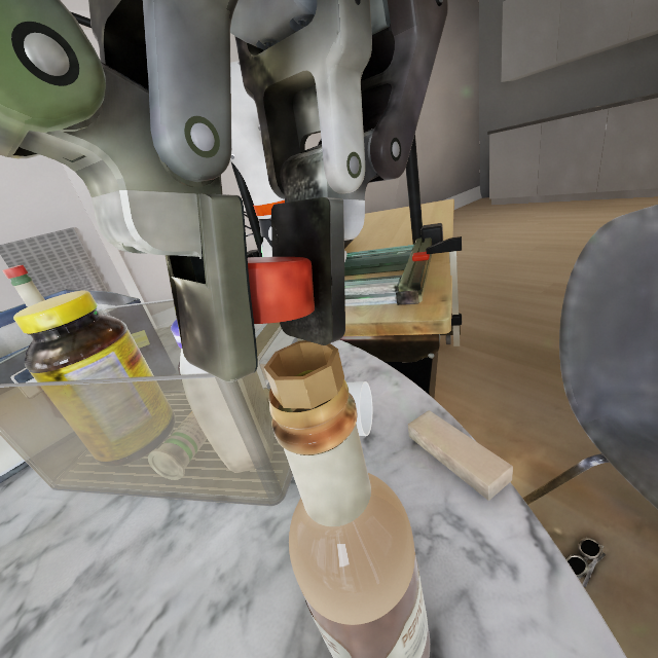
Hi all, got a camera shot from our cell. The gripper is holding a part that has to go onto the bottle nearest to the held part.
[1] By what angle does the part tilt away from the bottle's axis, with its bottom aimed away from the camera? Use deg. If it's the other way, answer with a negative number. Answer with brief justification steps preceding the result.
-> If it were straight, the part would be seen about 70° from end-on
It's seen about 78° from end-on
Its back end leans 78 - 70 = 8° away from the camera, so its bottom points towards the camera
Final answer: -8

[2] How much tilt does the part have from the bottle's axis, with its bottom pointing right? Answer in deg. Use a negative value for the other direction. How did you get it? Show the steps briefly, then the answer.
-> Bottom at (267, 311)
10 mm back along its center line: (265, 272)
If it were straight, that would be at (255, 274)
The difference has a component of 9.4 px right
At about 4.12 px/mm, that's 9.4 / 4.12 = 2.3 mm
Its back end leans asin(2.3 / 10) = 13° that way, so its bottom points left
Final answer: -13

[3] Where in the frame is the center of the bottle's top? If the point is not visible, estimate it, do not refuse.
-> (301, 358)

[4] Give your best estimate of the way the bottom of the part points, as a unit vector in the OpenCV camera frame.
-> [0.02, 0.96, 0.27]

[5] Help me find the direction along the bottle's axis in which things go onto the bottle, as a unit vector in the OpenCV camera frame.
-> [0.21, 0.87, 0.44]

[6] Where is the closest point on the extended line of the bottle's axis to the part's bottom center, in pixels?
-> (286, 306)

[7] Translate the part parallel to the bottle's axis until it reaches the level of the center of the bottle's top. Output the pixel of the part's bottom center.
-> (284, 362)
